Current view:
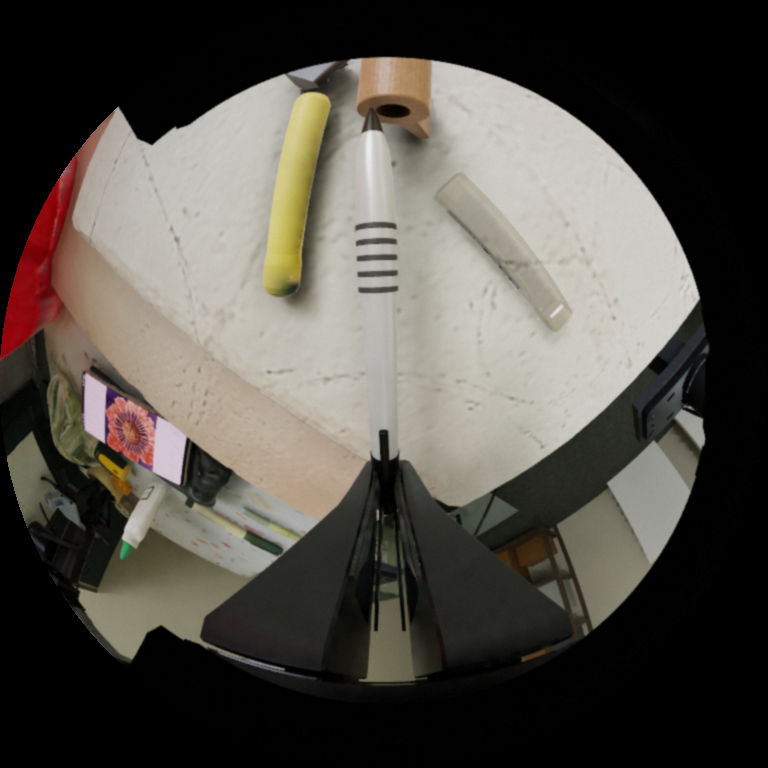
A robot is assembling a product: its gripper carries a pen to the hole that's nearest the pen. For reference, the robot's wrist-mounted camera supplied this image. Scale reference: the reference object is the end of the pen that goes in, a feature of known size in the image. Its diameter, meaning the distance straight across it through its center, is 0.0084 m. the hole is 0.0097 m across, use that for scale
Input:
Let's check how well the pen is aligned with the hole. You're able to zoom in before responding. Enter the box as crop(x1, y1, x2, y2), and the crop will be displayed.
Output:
crop(310, 50, 450, 190)
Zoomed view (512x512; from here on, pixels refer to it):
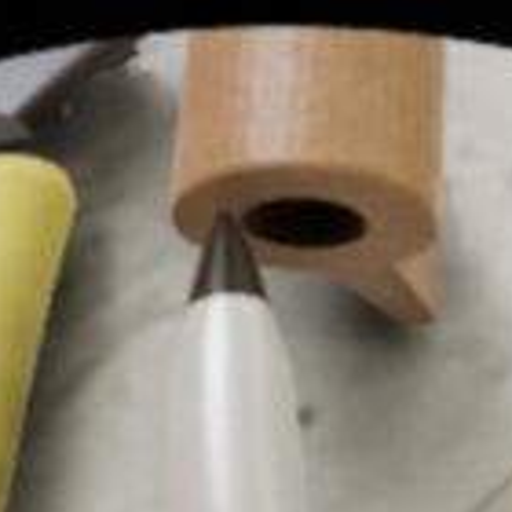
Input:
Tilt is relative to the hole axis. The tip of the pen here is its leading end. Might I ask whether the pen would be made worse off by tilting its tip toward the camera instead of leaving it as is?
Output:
No
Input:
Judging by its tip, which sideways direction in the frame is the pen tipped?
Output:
Left
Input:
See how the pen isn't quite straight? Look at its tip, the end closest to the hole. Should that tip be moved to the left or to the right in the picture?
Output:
Right
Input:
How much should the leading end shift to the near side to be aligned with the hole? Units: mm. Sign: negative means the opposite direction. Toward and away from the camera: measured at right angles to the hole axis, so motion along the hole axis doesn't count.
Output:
-4.6
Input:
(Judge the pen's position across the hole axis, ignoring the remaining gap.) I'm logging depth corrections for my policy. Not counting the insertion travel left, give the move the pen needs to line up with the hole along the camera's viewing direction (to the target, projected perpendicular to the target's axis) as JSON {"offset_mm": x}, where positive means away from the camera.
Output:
{"offset_mm": 4.6}
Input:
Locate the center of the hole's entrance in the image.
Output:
x=304, y=224
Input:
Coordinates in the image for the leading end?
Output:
x=224, y=211
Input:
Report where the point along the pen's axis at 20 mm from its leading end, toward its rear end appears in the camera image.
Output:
x=232, y=429
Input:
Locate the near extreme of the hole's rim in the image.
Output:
x=308, y=198
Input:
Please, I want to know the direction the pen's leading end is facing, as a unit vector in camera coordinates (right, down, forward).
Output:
[-0.03, -0.90, -0.43]
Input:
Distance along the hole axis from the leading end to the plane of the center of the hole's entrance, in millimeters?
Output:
1.6 mm
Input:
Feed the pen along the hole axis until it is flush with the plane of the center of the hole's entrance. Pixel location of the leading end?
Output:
x=226, y=195
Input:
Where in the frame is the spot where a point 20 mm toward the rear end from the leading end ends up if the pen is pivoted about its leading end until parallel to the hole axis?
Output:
x=207, y=437
